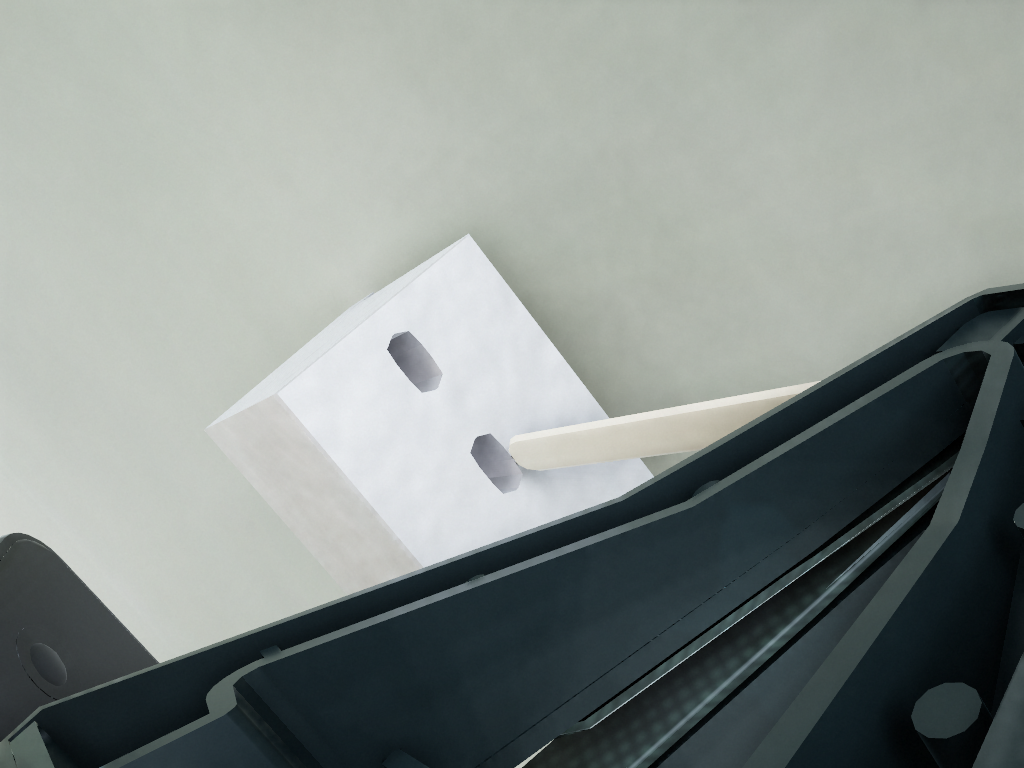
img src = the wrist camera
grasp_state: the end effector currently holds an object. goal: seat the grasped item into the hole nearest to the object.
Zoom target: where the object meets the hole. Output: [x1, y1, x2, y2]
[450, 300, 690, 540]
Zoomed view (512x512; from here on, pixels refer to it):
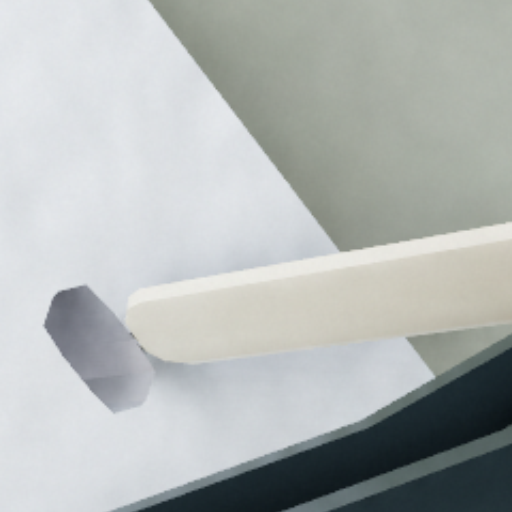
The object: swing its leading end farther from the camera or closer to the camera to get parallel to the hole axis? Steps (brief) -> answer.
Leading end at (136,331)
20 mm back along its center line: (361,295)
If it were straight, that would be at (306,305)
The difference has a component of 59.3 px farther from the camera
At about 15.5 px/mm, that's 59.3 / 15.5 = 3.8 mm
Its back end leans asin(3.8 / 20) = 11° that way, so its leading end points closer to the camera
Final answer: farther
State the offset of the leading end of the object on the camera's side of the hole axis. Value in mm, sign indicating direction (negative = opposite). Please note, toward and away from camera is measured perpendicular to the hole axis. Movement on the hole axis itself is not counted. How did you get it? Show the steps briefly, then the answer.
Leading end at (136,331), hole at (100,348)
Gap along the axis ≈ 1.7 mm
Pushed straight in, it lands at (124,333)
Its miss has a component of 26.3 px farther from the camera
Scale that way ≈ 14.24 px/mm
Offset = 26.3 / 14.24 = 1.8 mm
Final answer: -1.8
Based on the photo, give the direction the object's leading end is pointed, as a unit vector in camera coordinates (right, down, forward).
[-0.61, 0.15, 0.77]
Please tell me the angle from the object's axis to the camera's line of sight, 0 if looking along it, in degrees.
39
